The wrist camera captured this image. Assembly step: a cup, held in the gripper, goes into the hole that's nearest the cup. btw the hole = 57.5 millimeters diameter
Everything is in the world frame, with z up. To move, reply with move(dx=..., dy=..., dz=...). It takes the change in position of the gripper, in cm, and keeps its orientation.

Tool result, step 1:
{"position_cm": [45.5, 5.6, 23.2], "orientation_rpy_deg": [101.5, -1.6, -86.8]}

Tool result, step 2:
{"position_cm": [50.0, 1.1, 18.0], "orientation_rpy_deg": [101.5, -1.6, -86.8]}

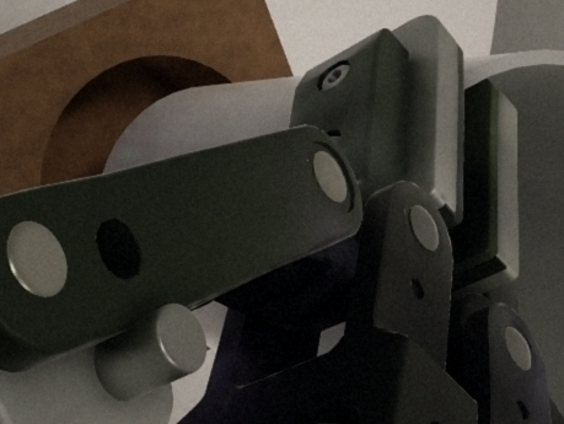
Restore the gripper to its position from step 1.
move(dx=-4.5, dy=4.5, dz=5.2)

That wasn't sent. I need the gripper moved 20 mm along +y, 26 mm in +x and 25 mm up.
move(dx=2.6, dy=2.0, dz=2.5)
